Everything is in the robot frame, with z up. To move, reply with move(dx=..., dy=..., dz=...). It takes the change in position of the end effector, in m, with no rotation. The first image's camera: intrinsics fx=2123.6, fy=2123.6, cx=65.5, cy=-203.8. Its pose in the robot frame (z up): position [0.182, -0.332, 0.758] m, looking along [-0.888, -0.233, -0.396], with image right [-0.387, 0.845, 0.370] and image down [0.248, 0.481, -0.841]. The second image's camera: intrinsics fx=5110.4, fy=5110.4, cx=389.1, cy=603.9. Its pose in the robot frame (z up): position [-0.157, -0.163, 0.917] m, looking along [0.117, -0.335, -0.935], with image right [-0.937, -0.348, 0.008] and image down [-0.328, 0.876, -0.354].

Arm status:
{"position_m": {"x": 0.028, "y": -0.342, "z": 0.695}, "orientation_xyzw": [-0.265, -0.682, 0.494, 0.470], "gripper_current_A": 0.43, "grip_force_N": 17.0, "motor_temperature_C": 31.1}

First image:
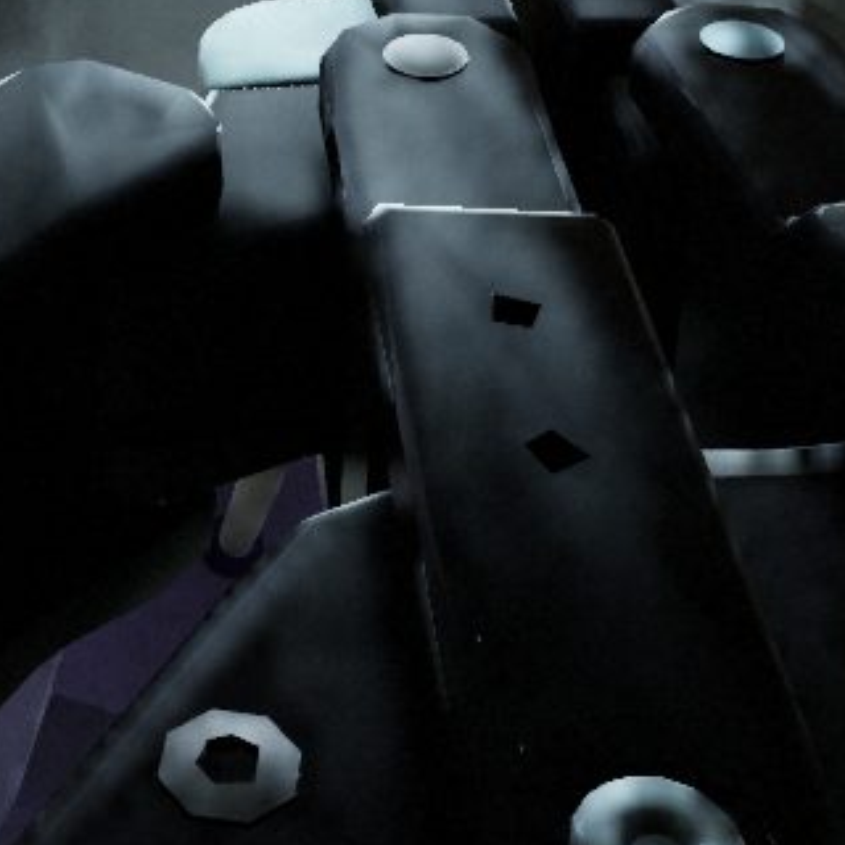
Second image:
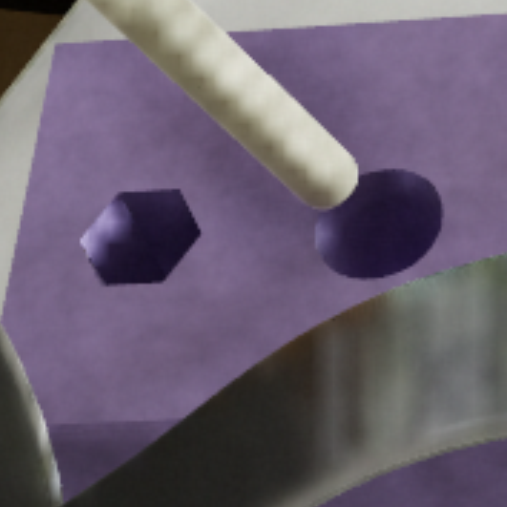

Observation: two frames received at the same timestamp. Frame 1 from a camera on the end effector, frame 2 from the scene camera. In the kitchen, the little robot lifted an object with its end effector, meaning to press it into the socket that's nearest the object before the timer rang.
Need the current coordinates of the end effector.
{"x": 0.028, "y": -0.342, "z": 0.695}
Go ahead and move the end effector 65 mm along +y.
move(dx=0.000, dy=0.065, dz=0.000)
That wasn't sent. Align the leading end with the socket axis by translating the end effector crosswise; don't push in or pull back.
move(dx=-0.002, dy=0.000, dz=0.001)
